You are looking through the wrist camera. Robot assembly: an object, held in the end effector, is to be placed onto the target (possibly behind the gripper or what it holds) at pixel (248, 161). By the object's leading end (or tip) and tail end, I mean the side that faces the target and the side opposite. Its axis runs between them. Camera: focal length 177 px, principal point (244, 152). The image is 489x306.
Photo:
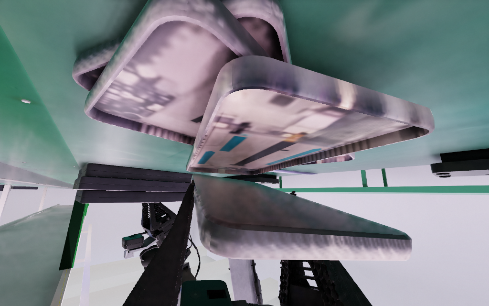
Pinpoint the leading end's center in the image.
(247, 188)

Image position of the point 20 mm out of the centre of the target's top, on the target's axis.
(248, 191)

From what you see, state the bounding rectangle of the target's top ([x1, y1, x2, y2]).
[185, 73, 450, 175]

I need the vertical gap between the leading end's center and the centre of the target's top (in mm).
17.6 mm

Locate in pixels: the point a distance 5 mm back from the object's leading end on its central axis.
(246, 195)

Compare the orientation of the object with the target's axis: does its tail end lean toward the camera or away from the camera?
Away

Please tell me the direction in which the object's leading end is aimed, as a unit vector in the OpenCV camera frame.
[0.16, -0.98, 0.09]

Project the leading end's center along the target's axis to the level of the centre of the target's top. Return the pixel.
(248, 164)

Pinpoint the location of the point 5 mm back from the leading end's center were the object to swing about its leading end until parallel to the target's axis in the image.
(247, 195)

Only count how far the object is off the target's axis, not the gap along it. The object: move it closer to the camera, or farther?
Closer

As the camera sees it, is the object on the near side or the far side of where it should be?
the far side

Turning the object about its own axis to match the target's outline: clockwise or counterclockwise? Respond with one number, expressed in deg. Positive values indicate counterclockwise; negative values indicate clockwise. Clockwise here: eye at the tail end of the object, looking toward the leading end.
-2

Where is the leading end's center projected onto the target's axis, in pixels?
(248, 187)
